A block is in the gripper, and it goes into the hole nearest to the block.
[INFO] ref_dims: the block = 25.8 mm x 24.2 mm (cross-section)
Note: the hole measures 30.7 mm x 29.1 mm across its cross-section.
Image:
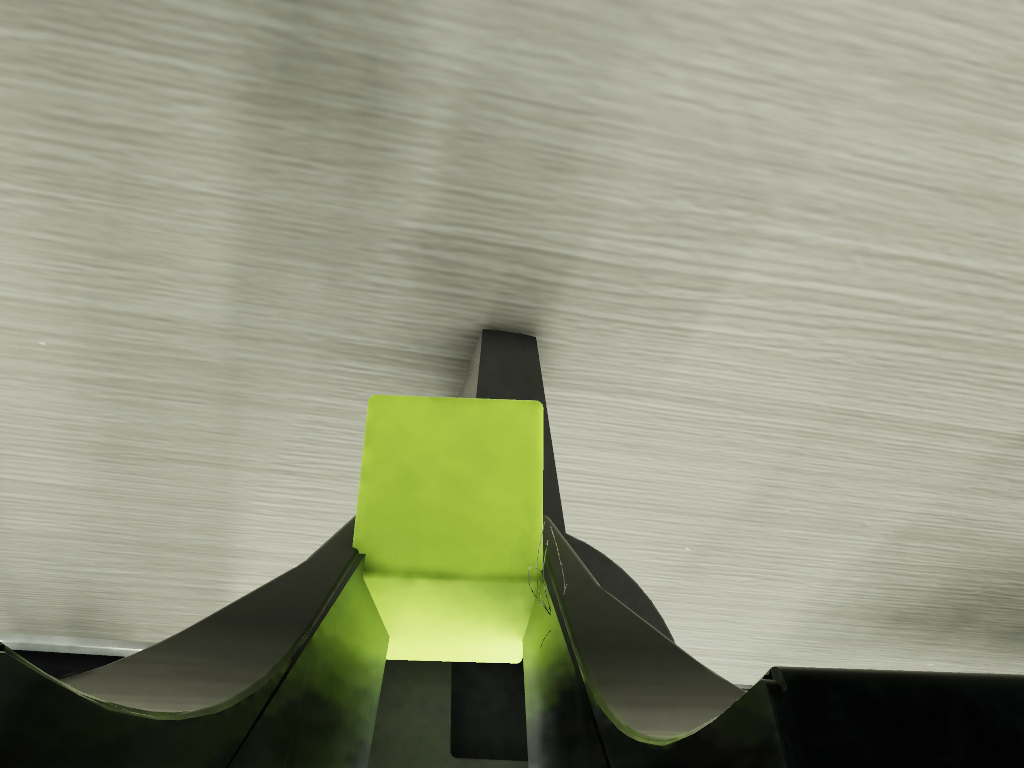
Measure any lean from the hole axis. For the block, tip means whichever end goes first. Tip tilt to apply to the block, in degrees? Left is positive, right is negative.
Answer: +12°
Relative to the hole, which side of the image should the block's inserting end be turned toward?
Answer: Left
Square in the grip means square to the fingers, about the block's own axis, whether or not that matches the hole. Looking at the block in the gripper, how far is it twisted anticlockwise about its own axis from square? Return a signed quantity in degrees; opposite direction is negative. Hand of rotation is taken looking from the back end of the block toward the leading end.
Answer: 0
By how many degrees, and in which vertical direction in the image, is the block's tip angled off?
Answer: 9° up
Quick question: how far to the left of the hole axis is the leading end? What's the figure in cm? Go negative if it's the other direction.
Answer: 2.00
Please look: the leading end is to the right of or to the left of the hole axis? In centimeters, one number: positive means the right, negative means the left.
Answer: -2.00
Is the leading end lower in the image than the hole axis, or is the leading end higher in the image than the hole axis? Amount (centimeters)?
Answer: 0.55 cm higher
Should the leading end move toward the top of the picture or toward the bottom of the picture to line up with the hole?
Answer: down
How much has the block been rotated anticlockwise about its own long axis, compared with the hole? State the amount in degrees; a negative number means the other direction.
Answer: -1
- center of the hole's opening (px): (520, 682)
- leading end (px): (456, 589)
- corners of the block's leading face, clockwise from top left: (394, 518), (524, 523), (522, 664), (382, 660)
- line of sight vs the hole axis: 24°
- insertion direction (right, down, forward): [-0.26, 0.59, 0.77]
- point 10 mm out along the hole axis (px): (534, 665)
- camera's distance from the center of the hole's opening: 19.6 cm
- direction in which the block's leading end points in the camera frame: [-0.04, 0.48, 0.88]
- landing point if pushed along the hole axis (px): (426, 647)
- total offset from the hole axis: 2.07 cm
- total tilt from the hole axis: 15°
